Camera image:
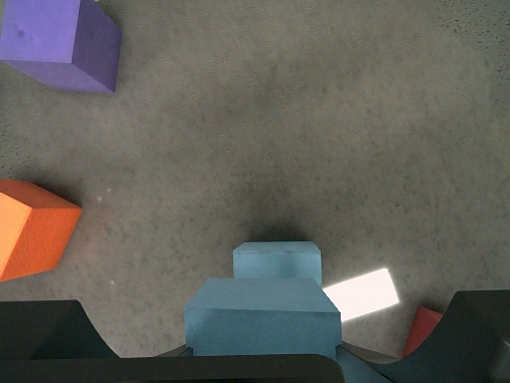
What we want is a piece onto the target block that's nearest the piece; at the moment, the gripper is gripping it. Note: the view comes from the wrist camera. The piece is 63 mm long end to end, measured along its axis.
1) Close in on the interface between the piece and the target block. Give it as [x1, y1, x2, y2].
[140, 143, 380, 383]
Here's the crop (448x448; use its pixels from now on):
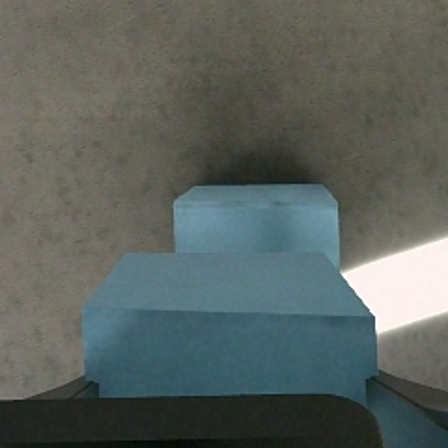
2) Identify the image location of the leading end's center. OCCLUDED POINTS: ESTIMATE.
(226, 350)
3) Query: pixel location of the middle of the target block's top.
(257, 290)
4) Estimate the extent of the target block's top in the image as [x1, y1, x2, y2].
[172, 198, 345, 384]
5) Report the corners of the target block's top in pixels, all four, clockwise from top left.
(172, 200), (338, 198), (345, 384), (176, 382)
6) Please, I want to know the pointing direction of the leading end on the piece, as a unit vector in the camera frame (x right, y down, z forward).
[0.01, 0.09, 1.00]
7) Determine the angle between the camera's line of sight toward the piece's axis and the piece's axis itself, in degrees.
19.0
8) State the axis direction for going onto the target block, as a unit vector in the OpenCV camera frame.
[0.10, 0.06, 0.99]
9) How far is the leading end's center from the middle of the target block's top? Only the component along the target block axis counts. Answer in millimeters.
32 mm
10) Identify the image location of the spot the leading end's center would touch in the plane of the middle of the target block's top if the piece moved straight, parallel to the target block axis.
(233, 316)
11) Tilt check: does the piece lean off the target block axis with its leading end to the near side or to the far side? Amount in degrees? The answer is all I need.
2.2 degrees to the far side
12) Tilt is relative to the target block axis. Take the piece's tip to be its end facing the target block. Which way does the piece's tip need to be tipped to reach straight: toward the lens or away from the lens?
Toward the lens, by 2.2°.
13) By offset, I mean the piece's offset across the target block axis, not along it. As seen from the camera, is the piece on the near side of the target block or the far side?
far
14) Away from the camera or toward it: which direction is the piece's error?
Away from the camera.
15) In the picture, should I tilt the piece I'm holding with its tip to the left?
No
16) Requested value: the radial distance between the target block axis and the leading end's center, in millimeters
13
